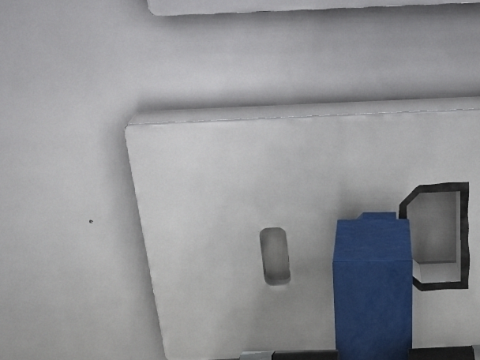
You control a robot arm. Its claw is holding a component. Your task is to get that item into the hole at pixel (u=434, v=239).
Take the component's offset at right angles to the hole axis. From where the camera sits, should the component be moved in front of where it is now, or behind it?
behind

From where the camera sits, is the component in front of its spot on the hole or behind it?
in front

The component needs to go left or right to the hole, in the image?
Right

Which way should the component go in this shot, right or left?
It should go right.

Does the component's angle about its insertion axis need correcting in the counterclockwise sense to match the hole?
Yes.
